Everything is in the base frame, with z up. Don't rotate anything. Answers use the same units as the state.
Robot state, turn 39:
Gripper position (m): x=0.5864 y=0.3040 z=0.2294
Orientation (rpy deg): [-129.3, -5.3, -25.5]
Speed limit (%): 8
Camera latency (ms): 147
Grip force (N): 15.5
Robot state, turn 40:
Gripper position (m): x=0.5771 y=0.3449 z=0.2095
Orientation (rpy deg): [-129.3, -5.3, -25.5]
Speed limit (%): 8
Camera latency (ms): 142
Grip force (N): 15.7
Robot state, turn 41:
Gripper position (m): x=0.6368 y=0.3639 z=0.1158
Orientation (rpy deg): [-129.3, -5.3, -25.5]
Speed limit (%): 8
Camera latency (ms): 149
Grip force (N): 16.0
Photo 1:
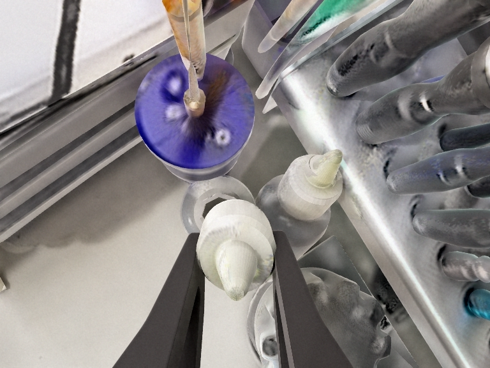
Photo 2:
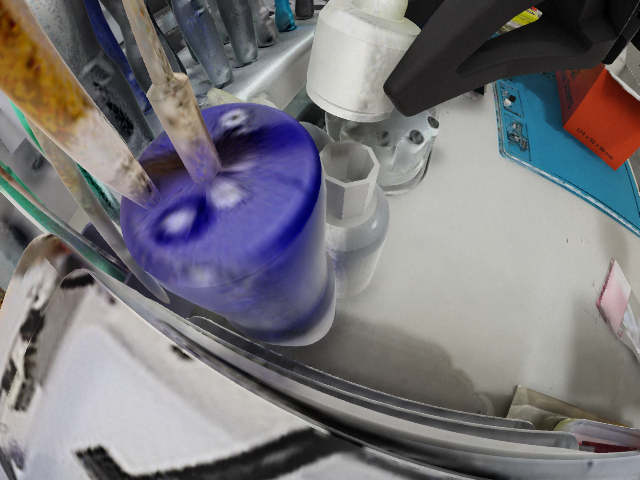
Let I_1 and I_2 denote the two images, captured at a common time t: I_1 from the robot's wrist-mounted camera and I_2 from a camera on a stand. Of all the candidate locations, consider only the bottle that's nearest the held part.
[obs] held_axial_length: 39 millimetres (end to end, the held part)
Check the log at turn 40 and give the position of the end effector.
x=0.5771 y=0.3449 z=0.2095
